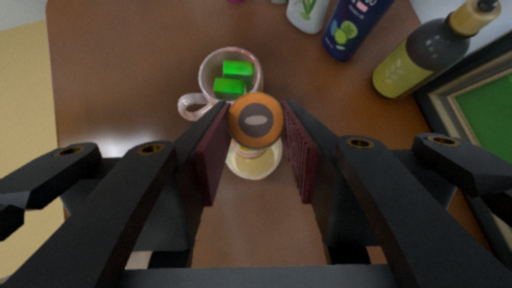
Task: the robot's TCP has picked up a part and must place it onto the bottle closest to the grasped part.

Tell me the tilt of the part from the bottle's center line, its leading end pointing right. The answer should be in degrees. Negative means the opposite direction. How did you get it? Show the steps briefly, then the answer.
Leading end at (256, 124)
10 mm back along its center line: (256, 121)
If it were straight, that would be at (255, 119)
The difference has a component of 0.2 px right
At about 1.79 px/mm, that's 0.2 / 1.79 = 0.1 mm
Its top leans asin(0.1 / 10) = 1° that way, so its leading end points left
Answer: -1

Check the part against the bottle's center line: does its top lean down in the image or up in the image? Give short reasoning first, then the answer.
Leading end at (256, 124)
10 mm back along its center line: (256, 121)
If it were straight, that would be at (255, 119)
The difference has a component of 2.2 px down in the image
At about 1.71 px/mm, that's 2.2 / 1.71 = 1.3 mm
Its top leans asin(1.3 / 10) = 7° that way, so its leading end points up in the image
Answer: Down

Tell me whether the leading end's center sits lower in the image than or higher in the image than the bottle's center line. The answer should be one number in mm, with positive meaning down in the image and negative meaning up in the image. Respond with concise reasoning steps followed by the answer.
Leading end at (256, 124), bottle at (249, 138)
Gap along the axis ≈ 51.5 mm
Pushed straight on, it lands at (257, 141)
Its miss has a component of 3.1 px down in the image
Scale that way ≈ 1.12 px/mm
Offset = 3.1 / 1.12 = 2.8 mm
Answer: 2.8
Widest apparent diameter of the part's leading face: 53 px
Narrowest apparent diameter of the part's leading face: 52 px
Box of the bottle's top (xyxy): [230, 120, 268, 157]
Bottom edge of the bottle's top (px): (249, 157)
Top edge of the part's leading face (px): (256, 98)
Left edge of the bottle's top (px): (230, 138)
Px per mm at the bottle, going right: 1.1
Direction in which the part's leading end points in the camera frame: [0.01, 0.06, 1.00]
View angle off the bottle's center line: 13 degrees
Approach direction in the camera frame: [0.02, 0.19, 0.98]
